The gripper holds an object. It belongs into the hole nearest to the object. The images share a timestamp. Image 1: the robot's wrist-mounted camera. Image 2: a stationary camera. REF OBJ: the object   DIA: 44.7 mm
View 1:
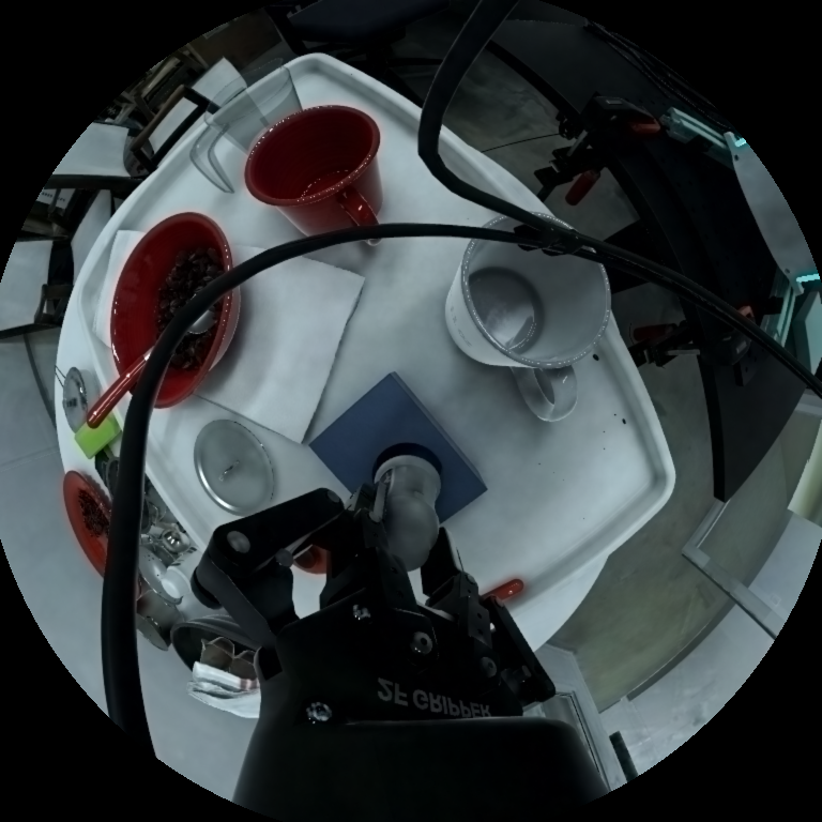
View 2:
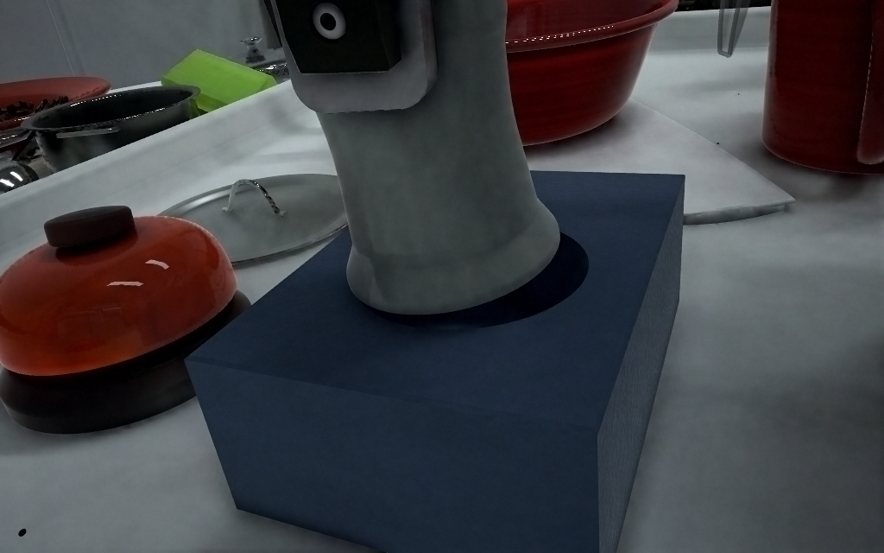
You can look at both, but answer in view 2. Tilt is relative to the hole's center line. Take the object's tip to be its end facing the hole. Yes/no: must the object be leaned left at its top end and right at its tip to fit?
no
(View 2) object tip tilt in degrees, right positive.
6
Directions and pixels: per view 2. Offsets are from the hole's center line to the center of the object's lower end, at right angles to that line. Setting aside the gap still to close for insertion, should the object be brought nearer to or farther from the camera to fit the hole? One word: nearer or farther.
farther
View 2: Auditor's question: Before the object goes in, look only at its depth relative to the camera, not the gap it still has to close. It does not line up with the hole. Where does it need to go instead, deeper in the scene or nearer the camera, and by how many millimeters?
Deeper in the scene, 1.5 mm
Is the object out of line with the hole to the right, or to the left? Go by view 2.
left
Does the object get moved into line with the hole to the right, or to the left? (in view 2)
right
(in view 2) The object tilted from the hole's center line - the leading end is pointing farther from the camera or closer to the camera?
farther
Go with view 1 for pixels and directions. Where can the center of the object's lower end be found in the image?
(407, 484)
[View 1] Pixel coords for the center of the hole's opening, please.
(407, 477)
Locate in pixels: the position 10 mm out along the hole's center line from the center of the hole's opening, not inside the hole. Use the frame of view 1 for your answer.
(407, 482)
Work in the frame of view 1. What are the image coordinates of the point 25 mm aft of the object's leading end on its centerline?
(405, 504)
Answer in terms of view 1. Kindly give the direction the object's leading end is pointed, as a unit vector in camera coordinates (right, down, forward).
[0.04, -0.27, 0.96]
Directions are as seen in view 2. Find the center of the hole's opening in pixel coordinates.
(470, 267)
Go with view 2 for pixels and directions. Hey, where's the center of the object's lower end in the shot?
(453, 255)
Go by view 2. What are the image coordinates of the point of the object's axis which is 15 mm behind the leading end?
(436, 189)
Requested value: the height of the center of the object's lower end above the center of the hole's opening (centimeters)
0.40
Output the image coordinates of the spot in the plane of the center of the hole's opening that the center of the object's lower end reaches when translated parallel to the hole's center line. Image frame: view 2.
(455, 272)
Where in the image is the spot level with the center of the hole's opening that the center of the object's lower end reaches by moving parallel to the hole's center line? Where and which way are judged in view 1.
(407, 482)
